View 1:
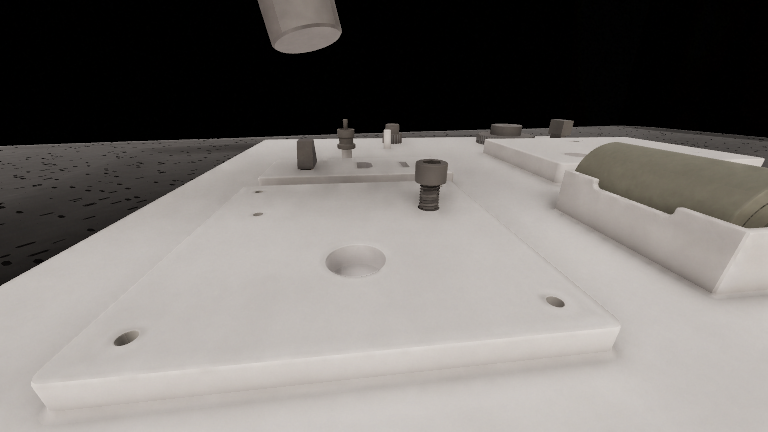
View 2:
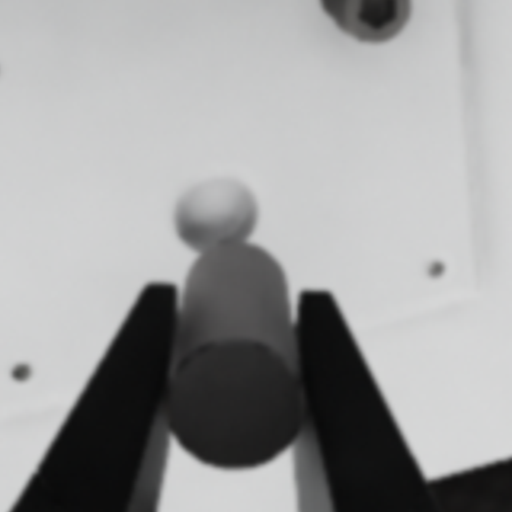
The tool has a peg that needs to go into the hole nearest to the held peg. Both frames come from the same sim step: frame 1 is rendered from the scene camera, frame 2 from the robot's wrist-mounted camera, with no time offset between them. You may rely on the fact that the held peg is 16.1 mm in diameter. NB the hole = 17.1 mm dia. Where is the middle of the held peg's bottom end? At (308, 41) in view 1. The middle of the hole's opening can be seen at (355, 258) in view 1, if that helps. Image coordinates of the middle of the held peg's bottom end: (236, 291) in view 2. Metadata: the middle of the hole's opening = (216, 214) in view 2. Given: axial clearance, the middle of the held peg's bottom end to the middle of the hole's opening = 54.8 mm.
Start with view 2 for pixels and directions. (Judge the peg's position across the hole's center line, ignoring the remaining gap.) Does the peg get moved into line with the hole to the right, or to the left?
right
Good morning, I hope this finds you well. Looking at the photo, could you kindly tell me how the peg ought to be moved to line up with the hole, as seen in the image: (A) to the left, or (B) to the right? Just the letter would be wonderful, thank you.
B
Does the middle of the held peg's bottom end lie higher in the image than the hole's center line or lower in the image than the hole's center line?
higher
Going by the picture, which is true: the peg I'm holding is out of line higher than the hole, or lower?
higher
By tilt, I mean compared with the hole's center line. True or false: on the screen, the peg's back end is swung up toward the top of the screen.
True
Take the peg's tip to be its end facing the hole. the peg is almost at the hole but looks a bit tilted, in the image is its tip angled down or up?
its tip is angled down.
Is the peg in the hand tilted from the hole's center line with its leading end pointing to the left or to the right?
right
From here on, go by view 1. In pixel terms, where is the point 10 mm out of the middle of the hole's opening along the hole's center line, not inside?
(354, 227)
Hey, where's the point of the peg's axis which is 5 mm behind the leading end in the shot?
(301, 16)
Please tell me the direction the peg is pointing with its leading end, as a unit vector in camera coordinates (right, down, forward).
[0.23, 0.93, 0.29]
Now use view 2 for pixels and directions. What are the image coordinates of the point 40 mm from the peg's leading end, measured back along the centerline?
(235, 379)
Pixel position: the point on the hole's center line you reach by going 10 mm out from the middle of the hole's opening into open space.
(228, 228)
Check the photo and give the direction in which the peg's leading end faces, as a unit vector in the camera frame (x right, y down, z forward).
[0.01, -0.27, 0.96]
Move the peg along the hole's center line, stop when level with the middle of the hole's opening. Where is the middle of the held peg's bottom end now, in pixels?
(169, 195)
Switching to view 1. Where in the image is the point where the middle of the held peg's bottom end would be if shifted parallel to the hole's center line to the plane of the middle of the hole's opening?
(326, 249)
